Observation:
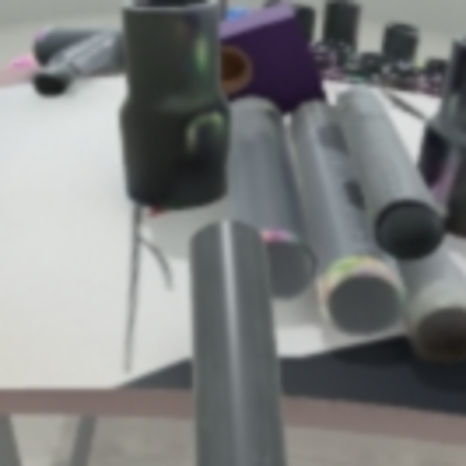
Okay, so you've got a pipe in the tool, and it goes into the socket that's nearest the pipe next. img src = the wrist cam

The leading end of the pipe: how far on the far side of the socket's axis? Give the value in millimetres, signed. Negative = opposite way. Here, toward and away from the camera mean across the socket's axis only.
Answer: 1.1

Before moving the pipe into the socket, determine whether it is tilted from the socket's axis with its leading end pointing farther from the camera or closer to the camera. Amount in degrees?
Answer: 14° closer

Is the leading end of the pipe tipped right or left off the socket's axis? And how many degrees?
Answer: 3° left

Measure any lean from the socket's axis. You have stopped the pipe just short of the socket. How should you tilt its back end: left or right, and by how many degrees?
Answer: Left, 3°
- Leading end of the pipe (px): (227, 245)
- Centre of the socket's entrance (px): (224, 70)
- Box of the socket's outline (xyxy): [201, 50, 247, 89]
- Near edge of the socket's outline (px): (223, 50)
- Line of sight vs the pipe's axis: 46°
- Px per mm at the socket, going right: 2.3

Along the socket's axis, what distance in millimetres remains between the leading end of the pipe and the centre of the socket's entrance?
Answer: Hard to tell at this size: roughly 146 to 178 mm. A closer look would settle it.
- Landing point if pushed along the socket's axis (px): (224, 72)
